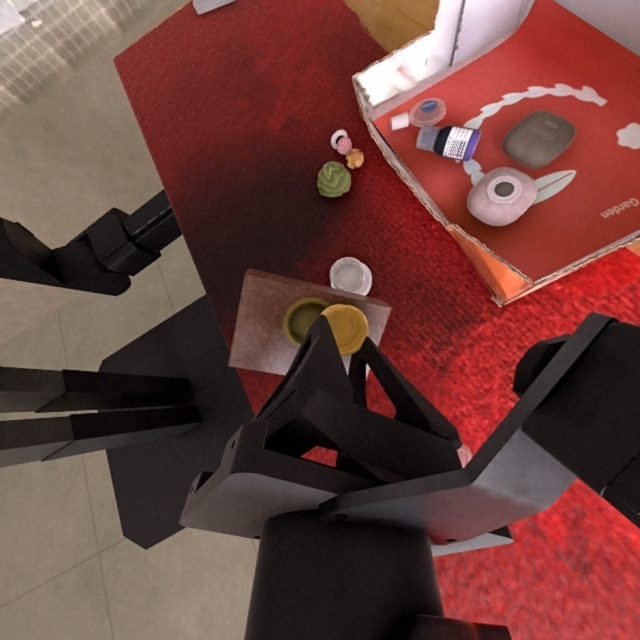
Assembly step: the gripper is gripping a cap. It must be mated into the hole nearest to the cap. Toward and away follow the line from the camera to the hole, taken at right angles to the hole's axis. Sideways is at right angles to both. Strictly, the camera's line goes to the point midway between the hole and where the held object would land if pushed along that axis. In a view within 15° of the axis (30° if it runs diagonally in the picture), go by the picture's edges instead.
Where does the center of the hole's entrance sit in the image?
(310, 324)

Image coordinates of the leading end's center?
(337, 326)

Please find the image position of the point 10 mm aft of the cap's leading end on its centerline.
(342, 330)

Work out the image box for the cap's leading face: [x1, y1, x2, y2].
[315, 304, 359, 348]

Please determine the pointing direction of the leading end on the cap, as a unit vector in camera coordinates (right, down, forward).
[-0.25, -0.19, 0.95]

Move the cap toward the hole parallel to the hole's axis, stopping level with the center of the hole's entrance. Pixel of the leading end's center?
(334, 320)

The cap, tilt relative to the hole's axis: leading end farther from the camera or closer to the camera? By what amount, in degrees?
farther, 4.5°

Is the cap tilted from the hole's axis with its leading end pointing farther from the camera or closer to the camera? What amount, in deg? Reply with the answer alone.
farther, 4.5°
